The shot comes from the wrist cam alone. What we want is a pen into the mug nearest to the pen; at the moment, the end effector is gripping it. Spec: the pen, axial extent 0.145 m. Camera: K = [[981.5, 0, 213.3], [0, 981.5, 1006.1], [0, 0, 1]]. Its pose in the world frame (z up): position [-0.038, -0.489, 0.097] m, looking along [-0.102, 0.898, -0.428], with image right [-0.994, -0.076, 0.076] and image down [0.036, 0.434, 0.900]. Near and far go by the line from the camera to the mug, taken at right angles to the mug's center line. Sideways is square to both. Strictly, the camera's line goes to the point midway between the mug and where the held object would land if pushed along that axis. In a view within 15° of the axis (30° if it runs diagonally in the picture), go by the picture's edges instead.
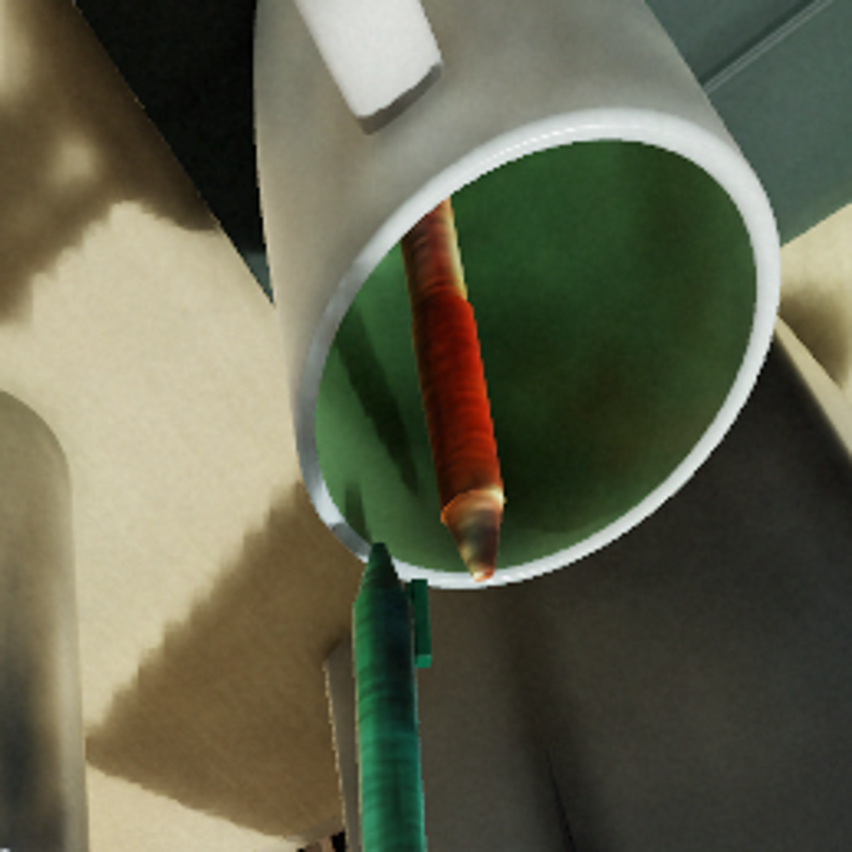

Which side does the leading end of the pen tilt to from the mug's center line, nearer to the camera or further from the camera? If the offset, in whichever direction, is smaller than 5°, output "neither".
Nearer
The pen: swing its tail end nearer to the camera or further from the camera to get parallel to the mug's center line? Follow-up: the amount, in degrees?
Nearer, 8°
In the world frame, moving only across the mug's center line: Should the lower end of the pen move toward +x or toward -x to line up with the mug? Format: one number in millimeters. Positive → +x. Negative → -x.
-22.5
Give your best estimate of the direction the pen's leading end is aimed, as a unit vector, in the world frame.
[-0.06, -0.20, -0.98]
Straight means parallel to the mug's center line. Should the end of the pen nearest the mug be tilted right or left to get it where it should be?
left
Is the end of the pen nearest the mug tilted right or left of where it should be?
right
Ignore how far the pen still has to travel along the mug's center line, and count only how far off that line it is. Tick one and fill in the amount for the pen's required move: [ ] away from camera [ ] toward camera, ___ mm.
Toward camera, 12.3 mm
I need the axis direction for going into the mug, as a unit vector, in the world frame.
[0.00, 0.00, -1.00]
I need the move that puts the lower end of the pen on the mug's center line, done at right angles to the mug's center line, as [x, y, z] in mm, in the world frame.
[-22.5, -26.6, 0.0]
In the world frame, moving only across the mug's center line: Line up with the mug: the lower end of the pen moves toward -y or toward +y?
-y
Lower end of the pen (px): (378, 547)
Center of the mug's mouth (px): (526, 402)
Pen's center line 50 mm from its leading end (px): (389, 771)
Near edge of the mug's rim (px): (487, 172)
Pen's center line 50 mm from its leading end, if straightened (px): (419, 740)
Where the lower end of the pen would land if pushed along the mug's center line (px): (374, 527)
